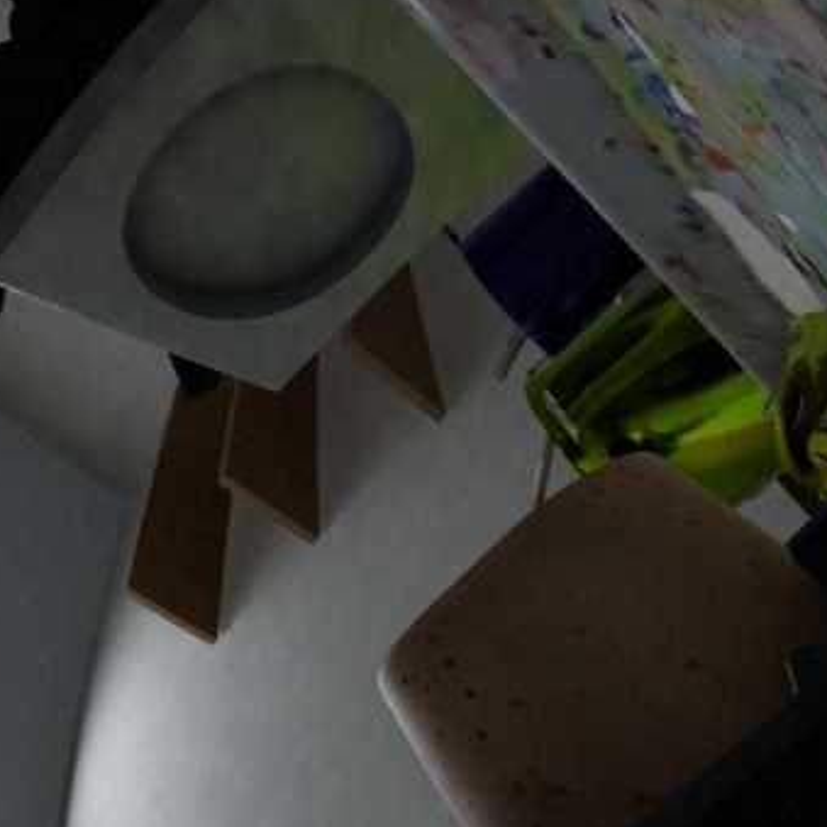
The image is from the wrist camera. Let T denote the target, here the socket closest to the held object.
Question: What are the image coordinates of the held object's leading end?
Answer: (520, 569)
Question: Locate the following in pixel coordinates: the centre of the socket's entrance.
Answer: (276, 204)
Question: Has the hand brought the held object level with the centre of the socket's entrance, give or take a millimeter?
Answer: No
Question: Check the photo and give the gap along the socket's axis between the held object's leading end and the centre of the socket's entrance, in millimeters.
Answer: 119 mm
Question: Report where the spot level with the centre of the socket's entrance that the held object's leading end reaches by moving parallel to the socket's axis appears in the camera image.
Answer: (295, 223)
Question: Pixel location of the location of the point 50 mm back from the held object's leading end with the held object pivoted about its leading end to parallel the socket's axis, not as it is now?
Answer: (664, 760)
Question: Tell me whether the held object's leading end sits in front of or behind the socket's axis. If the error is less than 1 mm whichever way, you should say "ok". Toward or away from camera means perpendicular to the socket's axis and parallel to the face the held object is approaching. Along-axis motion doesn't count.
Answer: Behind
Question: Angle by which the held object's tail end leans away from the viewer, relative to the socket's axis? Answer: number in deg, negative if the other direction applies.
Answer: +6
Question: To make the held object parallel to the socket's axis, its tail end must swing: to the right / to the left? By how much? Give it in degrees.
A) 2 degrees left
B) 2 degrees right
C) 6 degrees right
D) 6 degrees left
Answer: D
